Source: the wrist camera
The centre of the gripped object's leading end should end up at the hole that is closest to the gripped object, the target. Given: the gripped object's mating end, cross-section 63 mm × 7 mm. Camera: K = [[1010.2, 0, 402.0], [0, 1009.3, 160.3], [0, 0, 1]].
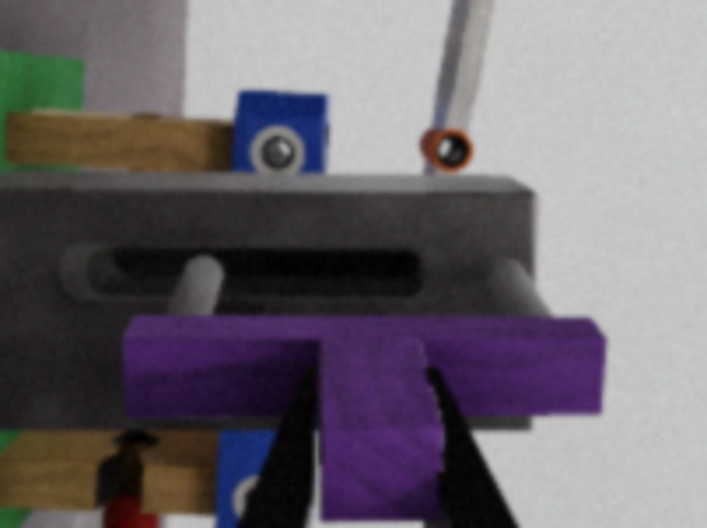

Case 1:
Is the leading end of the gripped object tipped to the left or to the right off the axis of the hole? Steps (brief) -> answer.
Leading end at [355, 263]
50 mm back along its center line: [368, 369]
If it were straight, that would be at [352, 323]
The difference has a component of 15.5 px to the right
At about 6.99 px/mm, that's 15.5 / 6.99 = 2.2 mm
Its tail end leans asin(2.2 / 50) = 3° that way, so its leading end points to the left
=> Left
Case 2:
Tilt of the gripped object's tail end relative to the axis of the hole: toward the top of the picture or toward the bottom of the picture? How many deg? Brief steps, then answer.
Leading end at [355, 263]
50 mm back along its center line: [368, 369]
If it were straight, that would be at [352, 323]
The difference has a component of 47.5 px toward the bottom of the picture
At about 6.87 px/mm, that's 47.5 / 6.87 = 6.9 mm
Its tail end leans asin(6.9 / 50) = 8° that way, so its leading end points toward the top of the picture
=> 8° down
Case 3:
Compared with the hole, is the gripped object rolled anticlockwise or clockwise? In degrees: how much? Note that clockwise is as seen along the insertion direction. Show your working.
Across its leading end, its midline runs from [198, 262] to [508, 264]
Matched to the hole, that would run from [198, 264] to [508, 263]
So it's rolled about 1° clockwise
=> 1° clockwise
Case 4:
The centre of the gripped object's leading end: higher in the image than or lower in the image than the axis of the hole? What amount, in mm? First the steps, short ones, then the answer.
Leading end at [355, 263], hole at [257, 272]
Gap along the axis ≈ 2.9 mm
Pushed straight in, it lands at [355, 261]
Its miss has a component of 10.8 px toward the top of the picture
Scale that way ≈ 5.08 px/mm
Offset = 10.8 / 5.08 = 2.1 mm
=> 2.1 mm higher
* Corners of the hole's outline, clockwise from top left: [86, 247], [425, 249], [424, 297], [86, 295]
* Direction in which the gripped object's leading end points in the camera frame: [-0.08, -0.21, 0.98]
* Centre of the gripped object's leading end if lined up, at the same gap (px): [255, 275]
